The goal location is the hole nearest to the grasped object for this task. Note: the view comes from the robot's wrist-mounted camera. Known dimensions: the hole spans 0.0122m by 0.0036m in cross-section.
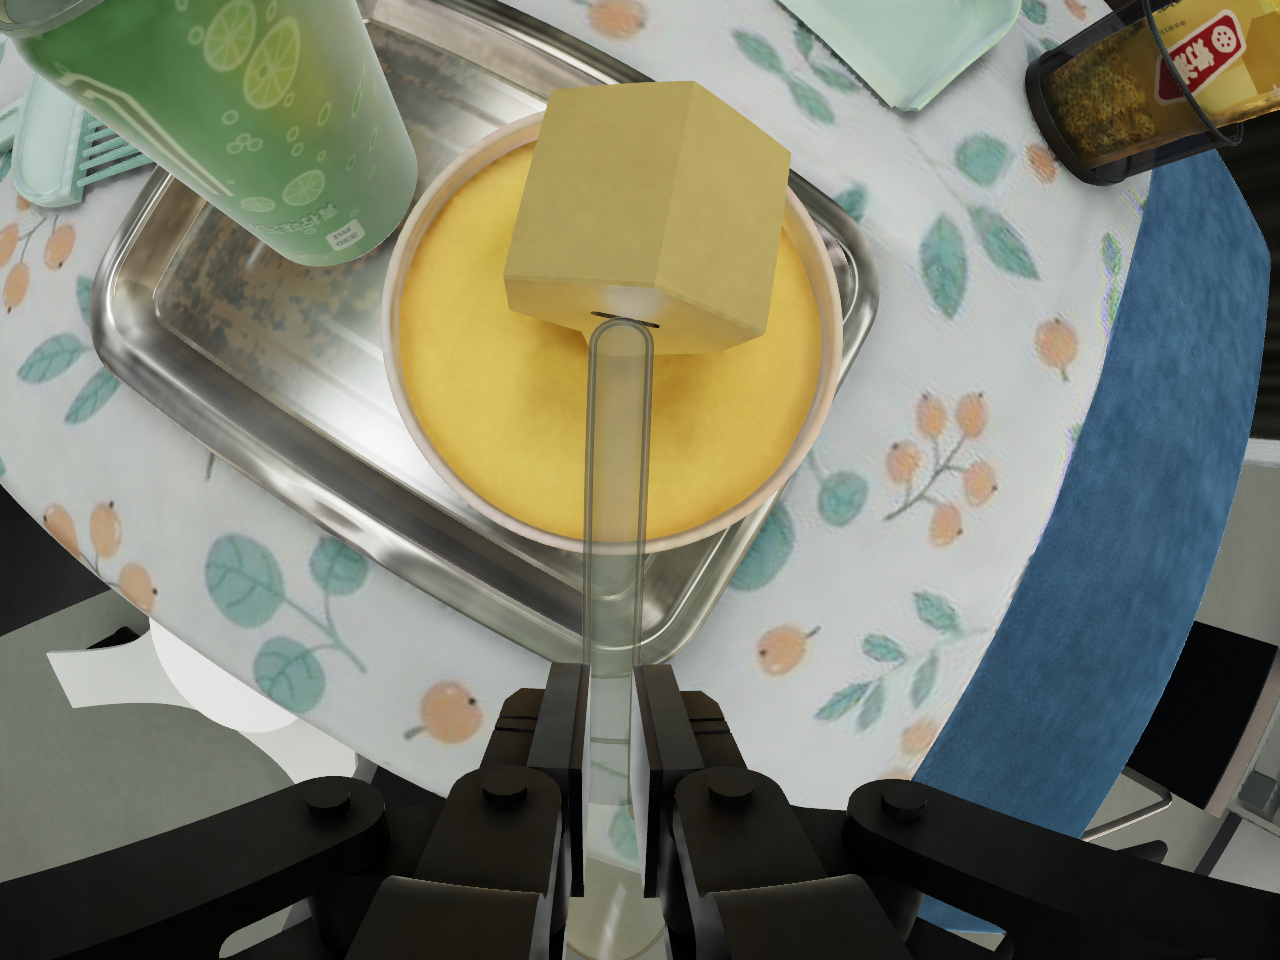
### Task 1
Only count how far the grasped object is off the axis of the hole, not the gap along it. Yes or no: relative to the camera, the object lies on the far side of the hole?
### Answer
No
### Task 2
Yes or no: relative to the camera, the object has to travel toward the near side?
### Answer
No
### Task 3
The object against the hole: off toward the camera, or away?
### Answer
toward the camera
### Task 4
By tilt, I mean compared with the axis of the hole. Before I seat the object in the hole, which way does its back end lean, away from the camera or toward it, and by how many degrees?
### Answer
Toward the camera, by 2 degrees.
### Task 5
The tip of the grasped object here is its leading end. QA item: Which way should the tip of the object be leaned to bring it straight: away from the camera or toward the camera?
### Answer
The tip should be leaned 2° toward the camera.
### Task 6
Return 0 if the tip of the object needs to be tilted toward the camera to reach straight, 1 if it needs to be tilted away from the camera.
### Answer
0
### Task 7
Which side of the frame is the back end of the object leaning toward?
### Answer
Right
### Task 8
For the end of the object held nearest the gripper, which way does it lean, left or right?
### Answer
right
